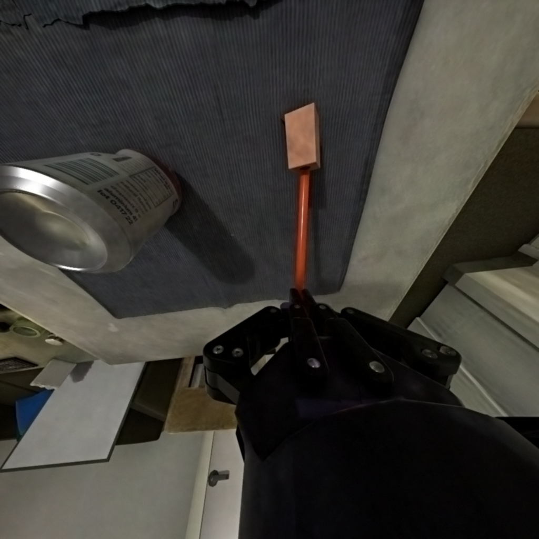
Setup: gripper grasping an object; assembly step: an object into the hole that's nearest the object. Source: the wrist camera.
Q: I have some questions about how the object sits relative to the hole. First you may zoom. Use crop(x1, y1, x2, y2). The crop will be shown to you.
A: crop(260, 130, 360, 230)
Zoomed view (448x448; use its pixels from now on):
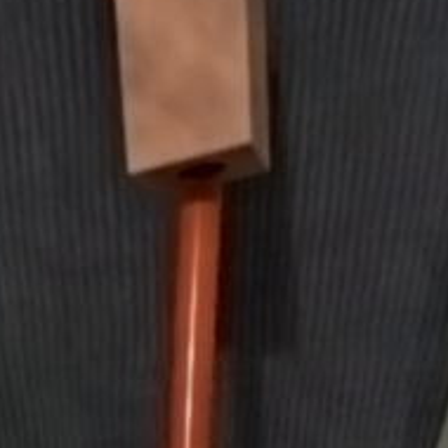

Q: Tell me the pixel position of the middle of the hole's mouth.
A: (201, 171)

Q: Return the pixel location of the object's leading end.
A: (201, 188)

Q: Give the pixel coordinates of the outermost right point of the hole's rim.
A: (226, 166)

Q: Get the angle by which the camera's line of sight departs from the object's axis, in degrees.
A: 66.5 degrees

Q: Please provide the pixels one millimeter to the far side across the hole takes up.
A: 1.5

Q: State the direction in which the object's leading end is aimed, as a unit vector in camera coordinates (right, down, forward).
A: [0.03, -0.99, -0.12]

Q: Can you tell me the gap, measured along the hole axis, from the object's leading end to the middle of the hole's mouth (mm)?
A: 1 mm

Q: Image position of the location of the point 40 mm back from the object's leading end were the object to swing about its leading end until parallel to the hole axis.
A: (211, 392)

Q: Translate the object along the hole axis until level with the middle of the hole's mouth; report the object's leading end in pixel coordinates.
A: (200, 181)

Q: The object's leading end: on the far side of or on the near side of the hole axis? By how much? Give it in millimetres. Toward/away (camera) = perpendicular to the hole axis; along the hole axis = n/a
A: far side, 7 mm

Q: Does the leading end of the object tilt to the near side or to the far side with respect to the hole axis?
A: far side

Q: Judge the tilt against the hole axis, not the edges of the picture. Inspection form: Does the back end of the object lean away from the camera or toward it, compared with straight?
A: The back end leans 10.0° toward the camera.

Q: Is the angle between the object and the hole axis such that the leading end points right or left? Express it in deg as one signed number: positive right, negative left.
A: 5.8

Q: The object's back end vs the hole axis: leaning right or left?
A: left
